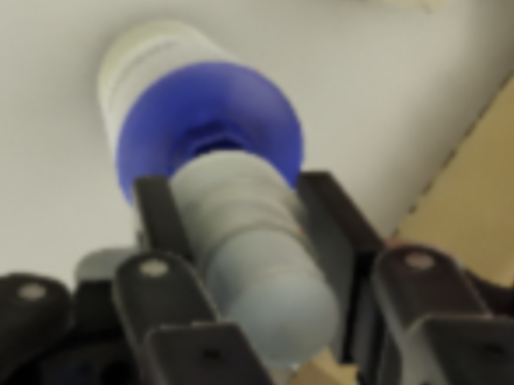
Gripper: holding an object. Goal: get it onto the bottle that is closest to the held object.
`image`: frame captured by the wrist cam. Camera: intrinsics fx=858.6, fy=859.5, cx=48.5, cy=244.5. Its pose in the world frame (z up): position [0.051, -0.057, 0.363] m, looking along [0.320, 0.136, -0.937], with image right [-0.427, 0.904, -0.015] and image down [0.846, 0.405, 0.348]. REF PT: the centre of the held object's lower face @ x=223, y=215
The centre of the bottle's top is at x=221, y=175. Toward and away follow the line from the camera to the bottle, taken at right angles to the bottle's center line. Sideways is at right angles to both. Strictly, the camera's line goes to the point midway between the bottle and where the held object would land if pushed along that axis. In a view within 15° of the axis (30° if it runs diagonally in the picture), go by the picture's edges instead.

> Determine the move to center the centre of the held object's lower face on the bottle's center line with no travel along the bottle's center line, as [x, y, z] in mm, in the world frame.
[-0.2, 7.3, 0.0]

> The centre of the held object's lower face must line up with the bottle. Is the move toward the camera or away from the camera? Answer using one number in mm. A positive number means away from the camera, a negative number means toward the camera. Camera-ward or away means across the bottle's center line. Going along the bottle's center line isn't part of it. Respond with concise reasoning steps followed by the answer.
Leading end at x=223, y=215, bottle at x=221, y=175
Gap along the axis ≈ 40.6 mm
Pushed straight on, it lands at x=194, y=163
Its miss has a component of 23.4 px toward the camera
Scale that way ≈ 3.83 px/mm
Offset = 23.4 / 3.83 = 6.1 mm
Answer: 6.1

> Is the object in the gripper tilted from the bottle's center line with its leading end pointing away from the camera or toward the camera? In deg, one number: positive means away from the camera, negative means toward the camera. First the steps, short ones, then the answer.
If it were straight, the object would be seen about 21° from end-on
It's seen about 22° from end-on
Its rear end leans 22 - 21 = 1° away from the camera, so its leading end points toward the camera
Answer: -1

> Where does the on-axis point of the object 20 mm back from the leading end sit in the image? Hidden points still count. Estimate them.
x=243, y=252

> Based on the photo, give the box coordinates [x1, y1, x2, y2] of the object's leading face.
[156, 150, 291, 277]

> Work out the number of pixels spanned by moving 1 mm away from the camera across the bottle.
3.8

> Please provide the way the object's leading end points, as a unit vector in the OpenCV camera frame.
[0.01, -0.36, 0.93]
